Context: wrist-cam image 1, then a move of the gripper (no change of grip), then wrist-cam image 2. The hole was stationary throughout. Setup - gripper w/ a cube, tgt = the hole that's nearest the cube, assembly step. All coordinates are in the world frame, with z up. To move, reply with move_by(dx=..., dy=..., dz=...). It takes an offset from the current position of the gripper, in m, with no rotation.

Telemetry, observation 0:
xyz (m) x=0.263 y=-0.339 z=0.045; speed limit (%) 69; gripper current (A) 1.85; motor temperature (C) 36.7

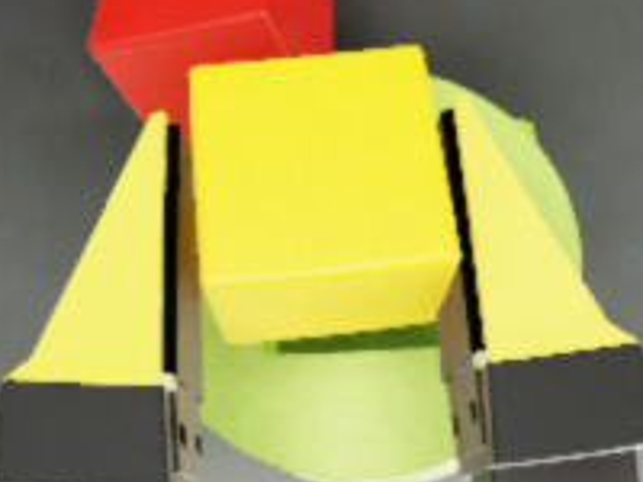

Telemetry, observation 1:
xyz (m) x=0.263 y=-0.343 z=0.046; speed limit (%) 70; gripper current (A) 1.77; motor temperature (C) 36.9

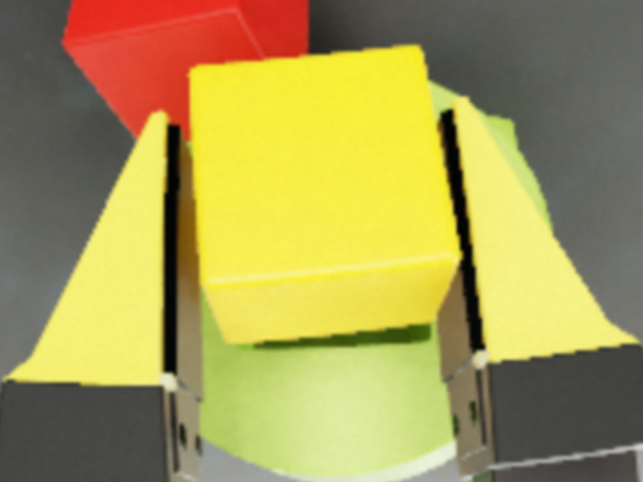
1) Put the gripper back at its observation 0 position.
move_by(dx=0.000, dy=0.004, dz=-0.001)
